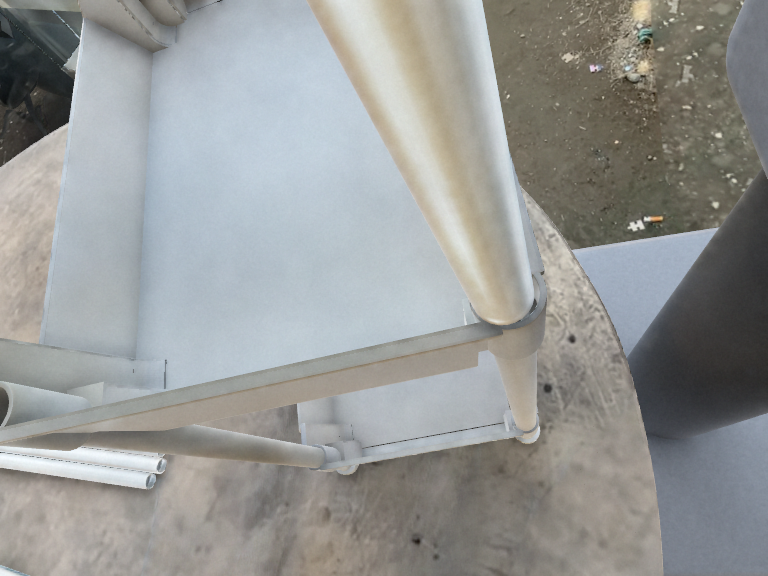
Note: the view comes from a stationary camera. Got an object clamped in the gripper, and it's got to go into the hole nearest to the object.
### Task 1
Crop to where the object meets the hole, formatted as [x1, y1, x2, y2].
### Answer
[380, 220, 600, 440]
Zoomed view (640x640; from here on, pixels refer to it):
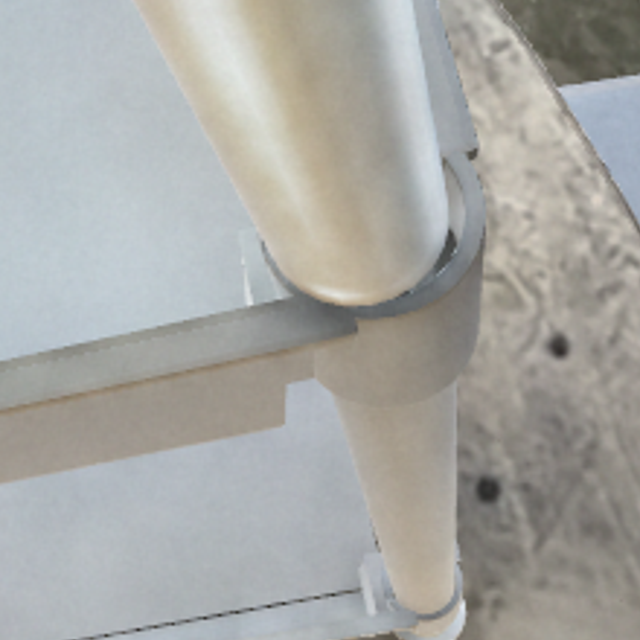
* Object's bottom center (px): (355, 220)
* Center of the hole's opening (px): (368, 211)
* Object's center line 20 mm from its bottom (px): (321, 123)
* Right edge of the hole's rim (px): (464, 198)
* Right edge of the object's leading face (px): (448, 205)
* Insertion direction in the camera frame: [0.27, 0.35, 0.90]
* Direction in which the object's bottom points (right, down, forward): [0.32, 0.34, 0.88]
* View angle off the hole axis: 20°
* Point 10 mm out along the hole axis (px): (361, 166)

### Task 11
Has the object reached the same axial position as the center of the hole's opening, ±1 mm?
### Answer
No
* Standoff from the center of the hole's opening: 3.2 mm
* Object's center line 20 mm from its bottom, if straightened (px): (338, 119)
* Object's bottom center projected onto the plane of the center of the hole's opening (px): (358, 234)

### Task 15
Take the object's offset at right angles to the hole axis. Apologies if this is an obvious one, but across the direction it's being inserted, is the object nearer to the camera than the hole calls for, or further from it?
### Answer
nearer

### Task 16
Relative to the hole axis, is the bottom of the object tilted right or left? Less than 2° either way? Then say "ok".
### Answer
Right

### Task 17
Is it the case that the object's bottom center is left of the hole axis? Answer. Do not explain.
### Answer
Yes

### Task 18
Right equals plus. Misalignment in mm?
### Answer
-1.1 mm
